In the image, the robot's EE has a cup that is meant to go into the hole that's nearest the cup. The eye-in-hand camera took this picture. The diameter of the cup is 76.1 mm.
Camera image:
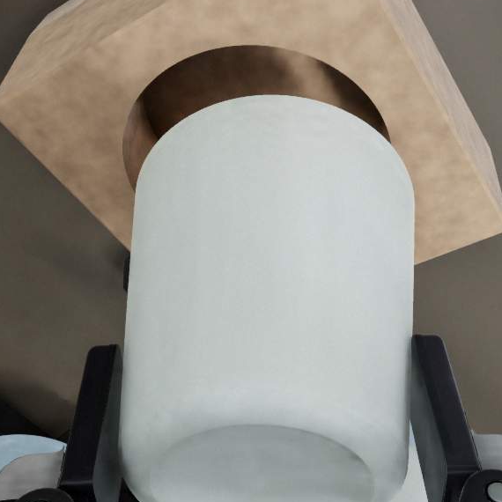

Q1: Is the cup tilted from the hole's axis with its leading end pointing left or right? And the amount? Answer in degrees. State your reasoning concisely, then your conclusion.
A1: Leading end at (274, 212)
50 mm back along its center line: (267, 356)
If it were straight, that would be at (263, 357)
The difference has a component of 4.7 px right
At about 4.4 px/mm, that's 4.7 / 4.4 = 1.1 mm
Its back end leans asin(1.1 / 50) = 1° that way, so its leading end points left
Final answer: left, 1°
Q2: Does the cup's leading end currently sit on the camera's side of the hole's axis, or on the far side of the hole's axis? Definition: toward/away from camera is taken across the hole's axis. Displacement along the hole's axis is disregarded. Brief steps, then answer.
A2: Leading end at (274, 212), hole at (256, 165)
Gap along the axis ≈ 22.0 mm
Pushed straight in, it lands at (278, 163)
Its miss has a component of 3.9 px towards the camera
Scale that way ≈ 2.67 px/mm
Offset = 3.9 / 2.67 = 1.5 mm
Final answer: camera's side
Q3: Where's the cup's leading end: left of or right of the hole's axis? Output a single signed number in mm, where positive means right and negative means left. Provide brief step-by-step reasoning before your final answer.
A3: Leading end at (274, 212), hole at (256, 165)
Gap along the axis ≈ 22.0 mm
Pushed straight in, it lands at (278, 163)
Its miss has a component of 21.2 px right
Scale that way ≈ 3.38 px/mm
Offset = 21.2 / 3.38 = 6.3 mm
Final answer: 6.3
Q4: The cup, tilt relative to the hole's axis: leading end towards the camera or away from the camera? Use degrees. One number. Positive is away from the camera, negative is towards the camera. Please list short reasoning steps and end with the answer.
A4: If it were straight, the cup would be seen about 41° from end-on
It's seen about 41° from end-on
Its back end leans 41 - 41 = 0°
Final answer: 0
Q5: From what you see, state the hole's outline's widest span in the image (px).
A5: 271 px
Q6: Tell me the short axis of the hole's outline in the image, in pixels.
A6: 214 px
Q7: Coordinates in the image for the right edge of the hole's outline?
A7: (390, 178)
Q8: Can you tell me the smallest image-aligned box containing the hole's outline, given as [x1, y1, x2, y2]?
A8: [122, 45, 392, 261]
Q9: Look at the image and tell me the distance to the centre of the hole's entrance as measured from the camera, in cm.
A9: 23.2 cm
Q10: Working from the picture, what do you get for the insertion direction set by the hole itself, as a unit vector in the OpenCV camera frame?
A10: [0.05, -0.67, 0.74]
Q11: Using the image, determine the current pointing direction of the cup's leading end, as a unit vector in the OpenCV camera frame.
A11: [0.03, -0.66, 0.75]
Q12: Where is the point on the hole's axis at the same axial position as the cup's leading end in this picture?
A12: (251, 214)
